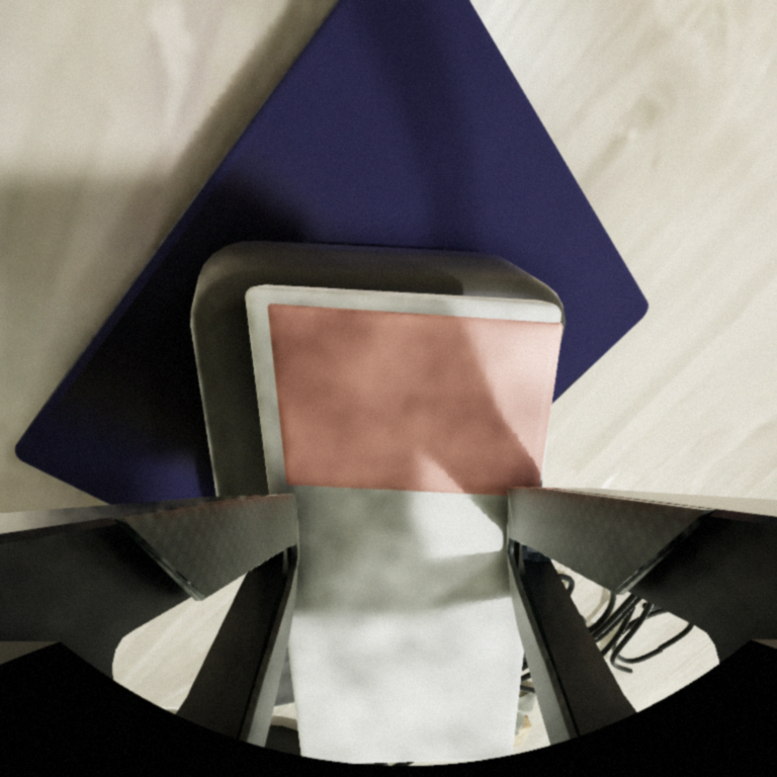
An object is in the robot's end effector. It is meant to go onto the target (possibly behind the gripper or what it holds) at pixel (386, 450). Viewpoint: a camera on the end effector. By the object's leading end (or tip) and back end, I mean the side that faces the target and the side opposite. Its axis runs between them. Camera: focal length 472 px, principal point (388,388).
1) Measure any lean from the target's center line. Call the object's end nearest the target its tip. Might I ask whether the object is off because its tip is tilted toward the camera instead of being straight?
No

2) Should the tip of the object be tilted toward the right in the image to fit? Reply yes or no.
no

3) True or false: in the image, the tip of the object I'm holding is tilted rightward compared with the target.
True

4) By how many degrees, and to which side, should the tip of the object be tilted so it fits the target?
9° to the left

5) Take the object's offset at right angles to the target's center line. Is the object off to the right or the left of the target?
It's off to the left.

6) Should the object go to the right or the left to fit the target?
It should go to the right.

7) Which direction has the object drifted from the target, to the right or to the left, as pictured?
It has drifted to the left.
